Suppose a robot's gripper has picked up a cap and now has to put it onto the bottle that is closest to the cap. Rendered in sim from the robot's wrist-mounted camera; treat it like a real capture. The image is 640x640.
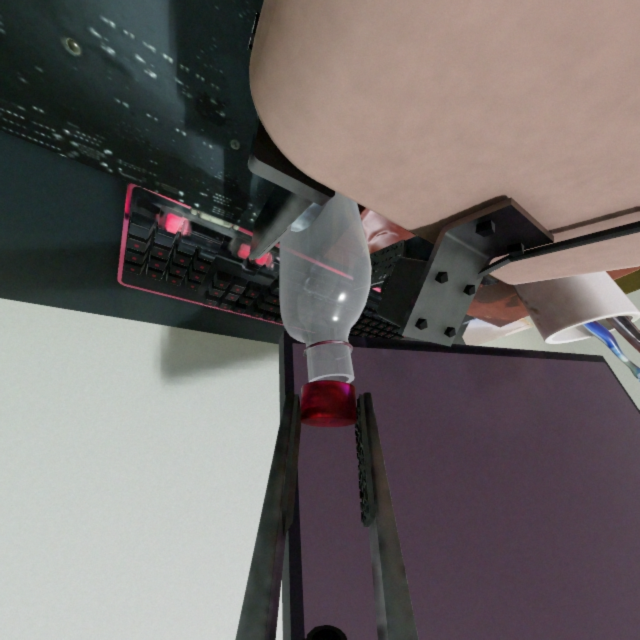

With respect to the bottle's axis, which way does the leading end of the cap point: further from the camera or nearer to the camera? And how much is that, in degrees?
2 deg further
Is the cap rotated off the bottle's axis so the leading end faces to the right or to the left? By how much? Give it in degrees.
6 deg right
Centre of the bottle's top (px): (331, 381)
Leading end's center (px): (328, 388)
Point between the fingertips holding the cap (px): (328, 405)
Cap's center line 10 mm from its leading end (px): (328, 407)
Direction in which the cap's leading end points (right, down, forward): [0.01, -0.85, 0.52]
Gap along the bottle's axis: 2.6 mm
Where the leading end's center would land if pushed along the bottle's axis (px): (327, 384)
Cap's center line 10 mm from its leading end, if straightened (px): (330, 407)
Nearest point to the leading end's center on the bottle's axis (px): (332, 385)
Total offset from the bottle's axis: 5.7 mm
